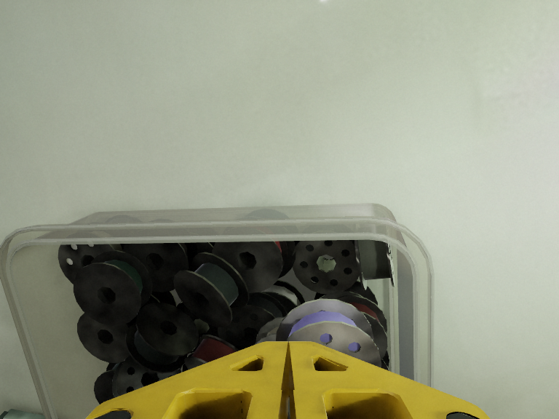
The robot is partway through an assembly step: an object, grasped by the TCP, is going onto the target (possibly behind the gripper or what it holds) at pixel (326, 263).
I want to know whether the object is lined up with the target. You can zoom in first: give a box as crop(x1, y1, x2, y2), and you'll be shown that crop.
crop(210, 120, 480, 390)
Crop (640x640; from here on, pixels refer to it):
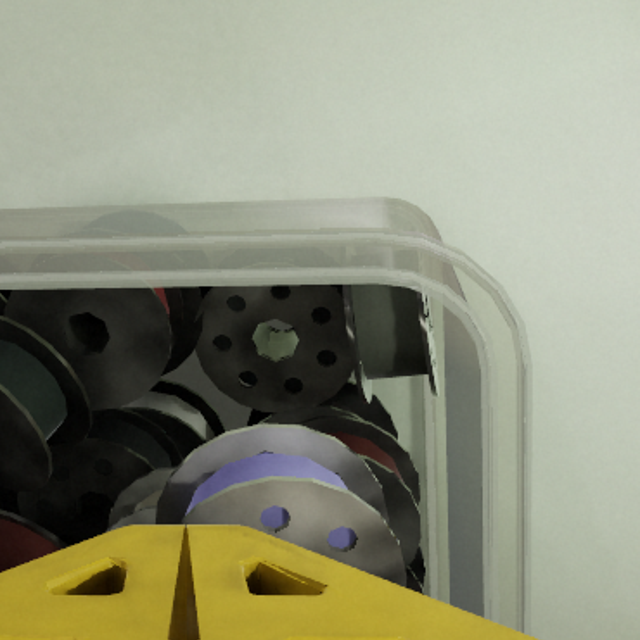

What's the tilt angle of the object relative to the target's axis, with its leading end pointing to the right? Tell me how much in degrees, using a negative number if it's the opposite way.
-11

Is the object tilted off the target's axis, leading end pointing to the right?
no

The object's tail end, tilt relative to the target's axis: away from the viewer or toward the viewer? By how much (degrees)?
toward, 2°

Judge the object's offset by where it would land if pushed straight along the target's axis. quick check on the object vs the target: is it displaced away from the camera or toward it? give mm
toward the camera, 3.9 mm

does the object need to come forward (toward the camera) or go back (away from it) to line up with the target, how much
back, 3.9 mm
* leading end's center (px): [270, 524]
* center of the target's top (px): [275, 340]
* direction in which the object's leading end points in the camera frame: [-0.01, -0.35, 0.94]
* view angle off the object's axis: 36°
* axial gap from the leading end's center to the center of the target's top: 43.6 mm
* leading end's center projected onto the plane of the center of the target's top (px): [306, 318]
